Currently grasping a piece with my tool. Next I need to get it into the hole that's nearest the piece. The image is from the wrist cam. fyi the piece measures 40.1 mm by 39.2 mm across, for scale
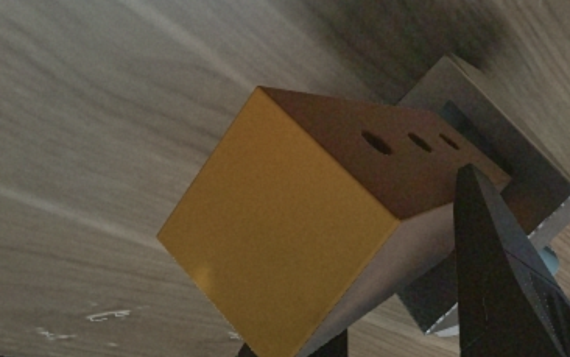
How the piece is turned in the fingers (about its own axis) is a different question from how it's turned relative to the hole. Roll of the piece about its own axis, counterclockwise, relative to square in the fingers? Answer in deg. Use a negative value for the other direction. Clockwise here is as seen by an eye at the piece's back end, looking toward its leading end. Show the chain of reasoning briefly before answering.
Across its leading end, its midline runs from [404, 151] to [479, 218]
Square in the fingers, that would run from [420, 138] to [461, 232]
So it's rolled about 25° counterclockwise
=> 25
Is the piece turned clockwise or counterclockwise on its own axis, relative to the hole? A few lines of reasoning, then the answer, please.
Across its leading end, its midline runs from [404, 151] to [479, 218]
Matched to the hole, that would run from [407, 148] to [475, 222]
So it's rolled about 5° counterclockwise
=> Counterclockwise
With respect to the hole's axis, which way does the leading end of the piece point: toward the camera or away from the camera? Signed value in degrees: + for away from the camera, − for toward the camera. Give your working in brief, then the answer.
Leading end at [440, 184]
50 mm back along its center line: [385, 198]
If it were straight, that would be at [374, 162]
The difference has a component of 20.6 px toward the camera
At about 2.94 px/mm, that's 20.6 / 2.94 = 7.0 mm
Its back end leans asin(7.0 / 50) = 8° that way, so its leading end points away from the camera
=> 8
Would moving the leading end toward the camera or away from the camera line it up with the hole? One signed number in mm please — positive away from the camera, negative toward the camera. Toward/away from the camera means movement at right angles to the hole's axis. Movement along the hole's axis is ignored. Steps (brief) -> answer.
Leading end at [440, 184], hole at [444, 168]
Gap along the axis ≈ 6.6 mm
Pushed straight in, it lands at [447, 186]
Its miss has a component of 8.5 px toward the camera
Scale that way ≈ 2.3 px/mm
Offset = 8.5 / 2.3 = 3.7 mm
=> 3.7
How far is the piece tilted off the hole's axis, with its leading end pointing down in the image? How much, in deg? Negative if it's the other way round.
-10
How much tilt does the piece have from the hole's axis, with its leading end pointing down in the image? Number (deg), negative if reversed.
-10
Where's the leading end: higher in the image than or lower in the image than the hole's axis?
Lower
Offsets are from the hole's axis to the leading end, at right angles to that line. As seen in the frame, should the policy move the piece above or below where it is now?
Above
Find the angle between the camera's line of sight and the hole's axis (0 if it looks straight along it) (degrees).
24 degrees
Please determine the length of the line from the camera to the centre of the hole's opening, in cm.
20.4 cm
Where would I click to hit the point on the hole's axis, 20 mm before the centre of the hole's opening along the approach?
[423, 160]
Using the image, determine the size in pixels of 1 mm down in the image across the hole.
2.5
